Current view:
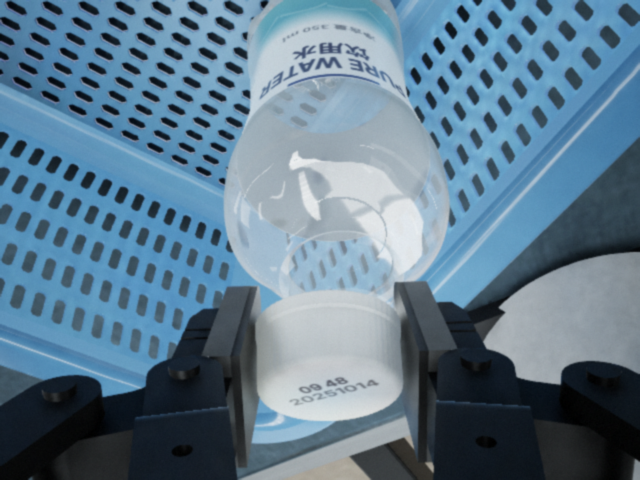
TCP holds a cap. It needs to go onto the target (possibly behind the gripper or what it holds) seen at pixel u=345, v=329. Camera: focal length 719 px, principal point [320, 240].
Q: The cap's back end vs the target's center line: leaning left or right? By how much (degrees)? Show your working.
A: Leading end at [327, 328]
10 mm back along its center line: [329, 371]
If it were straight, that would be at [329, 364]
The difference has a component of 0.5 px left
At about 5.0 px/mm, that's 0.5 / 5.0 = 0.1 mm
Its back end leans asin(0.1 / 10) = 1° that way, so its leading end points right
Answer: 1° left
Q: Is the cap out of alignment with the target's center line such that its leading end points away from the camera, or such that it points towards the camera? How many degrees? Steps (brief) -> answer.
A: If it were straight, the cap would be seen about 46° from end-on
It's seen about 61° from end-on
Its back end leans 61 - 46 = 15° away from the camera, so its leading end points towards the camera
Answer: 15° towards
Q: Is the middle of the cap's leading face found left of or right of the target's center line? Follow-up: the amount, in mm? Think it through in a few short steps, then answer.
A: Leading end at [327, 328], target at [345, 329]
Gap along the axis ≈ 5.7 mm
Pushed straight on, it lands at [326, 308]
Its miss has a component of 17.0 px left
Scale that way ≈ 4.58 px/mm
Offset = 17.0 / 4.58 = 3.7 mm
Answer: 3.7 mm left
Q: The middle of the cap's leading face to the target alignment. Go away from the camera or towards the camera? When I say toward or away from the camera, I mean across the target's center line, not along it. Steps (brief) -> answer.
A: Leading end at [327, 328], target at [345, 329]
Gap along the axis ≈ 5.7 mm
Pushed straight on, it lands at [326, 308]
Its miss has a component of 21.1 px towards the camera
Scale that way ≈ 3.24 px/mm
Offset = 21.1 / 3.24 = 6.5 mm
Answer: away
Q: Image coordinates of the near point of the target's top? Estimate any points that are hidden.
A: [343, 287]
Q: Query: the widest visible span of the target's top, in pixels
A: 112
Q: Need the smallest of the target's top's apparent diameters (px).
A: 78
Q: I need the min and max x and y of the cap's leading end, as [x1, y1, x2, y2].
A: [254, 289, 400, 361]
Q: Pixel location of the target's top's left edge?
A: [288, 332]
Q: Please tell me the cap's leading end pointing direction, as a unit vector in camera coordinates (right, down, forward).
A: [-0.03, -0.81, 0.59]
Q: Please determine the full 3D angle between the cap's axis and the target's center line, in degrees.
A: 15
